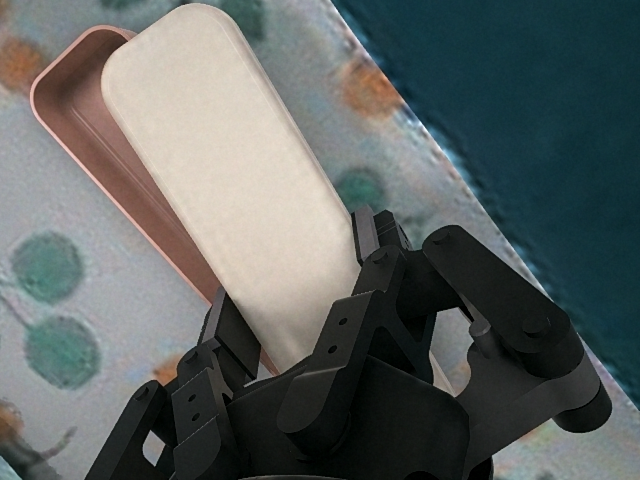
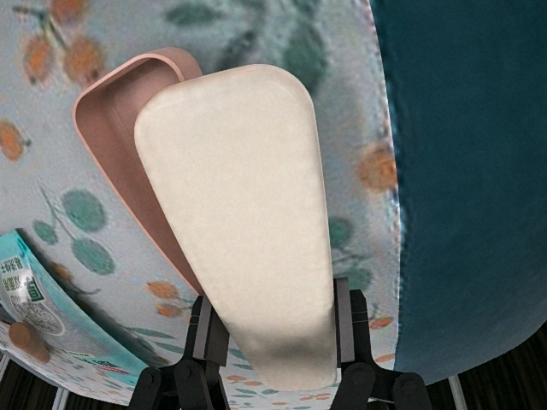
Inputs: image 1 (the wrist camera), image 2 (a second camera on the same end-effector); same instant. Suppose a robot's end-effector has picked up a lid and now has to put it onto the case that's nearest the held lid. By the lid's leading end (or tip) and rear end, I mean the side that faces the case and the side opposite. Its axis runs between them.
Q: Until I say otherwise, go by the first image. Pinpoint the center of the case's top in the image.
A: x=245, y=263

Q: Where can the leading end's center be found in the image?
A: x=305, y=280

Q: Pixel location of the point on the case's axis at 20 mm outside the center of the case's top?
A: x=237, y=282

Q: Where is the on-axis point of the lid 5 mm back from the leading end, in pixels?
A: x=304, y=284

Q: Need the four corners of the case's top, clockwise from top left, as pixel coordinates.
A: x=14, y=96, x=107, y=8, x=445, y=407, x=356, y=467

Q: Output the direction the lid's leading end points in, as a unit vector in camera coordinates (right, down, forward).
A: [0.09, -0.24, 0.97]

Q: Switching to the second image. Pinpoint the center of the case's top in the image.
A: x=231, y=280

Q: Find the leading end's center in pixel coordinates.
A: x=277, y=309

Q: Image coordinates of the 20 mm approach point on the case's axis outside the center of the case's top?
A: x=227, y=318

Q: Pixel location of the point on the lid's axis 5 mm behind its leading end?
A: x=276, y=318

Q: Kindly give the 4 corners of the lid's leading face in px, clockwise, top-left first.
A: x=128, y=100, x=305, y=54, x=337, y=379, x=267, y=382

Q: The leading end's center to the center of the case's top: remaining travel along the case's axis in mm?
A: 8.9 mm

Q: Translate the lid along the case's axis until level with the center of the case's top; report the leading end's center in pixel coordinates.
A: x=276, y=294

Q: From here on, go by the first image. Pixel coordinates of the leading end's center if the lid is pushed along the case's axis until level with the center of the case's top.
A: x=306, y=272

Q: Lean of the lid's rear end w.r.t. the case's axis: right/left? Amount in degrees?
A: left, 5°

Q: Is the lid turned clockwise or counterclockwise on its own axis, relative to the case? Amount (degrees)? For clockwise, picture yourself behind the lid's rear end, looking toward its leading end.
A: clockwise, 8°

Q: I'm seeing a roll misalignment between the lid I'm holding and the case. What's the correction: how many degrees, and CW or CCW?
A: 8° CCW

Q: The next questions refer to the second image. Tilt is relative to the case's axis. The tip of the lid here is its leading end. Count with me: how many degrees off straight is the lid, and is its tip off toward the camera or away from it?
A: 3 degrees, away from the camera.

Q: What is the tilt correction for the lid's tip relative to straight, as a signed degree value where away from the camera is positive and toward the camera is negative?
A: -3°

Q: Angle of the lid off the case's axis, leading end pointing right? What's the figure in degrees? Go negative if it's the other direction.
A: +4
